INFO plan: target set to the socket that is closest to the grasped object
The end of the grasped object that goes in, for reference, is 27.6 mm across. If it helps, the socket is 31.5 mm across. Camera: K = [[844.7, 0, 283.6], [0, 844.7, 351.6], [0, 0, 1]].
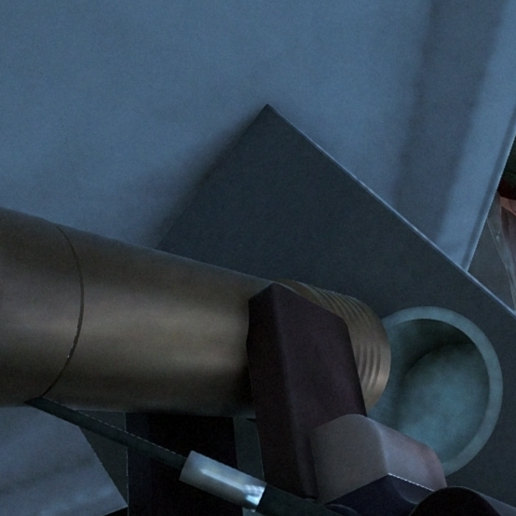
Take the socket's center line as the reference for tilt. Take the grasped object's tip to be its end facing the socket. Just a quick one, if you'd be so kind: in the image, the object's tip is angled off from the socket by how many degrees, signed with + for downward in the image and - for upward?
-8°

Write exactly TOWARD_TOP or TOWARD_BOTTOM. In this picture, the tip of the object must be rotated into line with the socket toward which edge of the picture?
TOWARD_BOTTOM

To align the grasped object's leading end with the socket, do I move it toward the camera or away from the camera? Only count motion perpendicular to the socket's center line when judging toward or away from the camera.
Toward
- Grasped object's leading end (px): [333, 361]
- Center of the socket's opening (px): [415, 392]
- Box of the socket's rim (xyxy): [347, 319, 489, 469]
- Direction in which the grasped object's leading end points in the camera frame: [0.58, 0.09, 0.81]
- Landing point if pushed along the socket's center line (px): [354, 369]
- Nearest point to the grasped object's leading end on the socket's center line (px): [396, 384]
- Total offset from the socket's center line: 16 mm
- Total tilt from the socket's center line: 8°
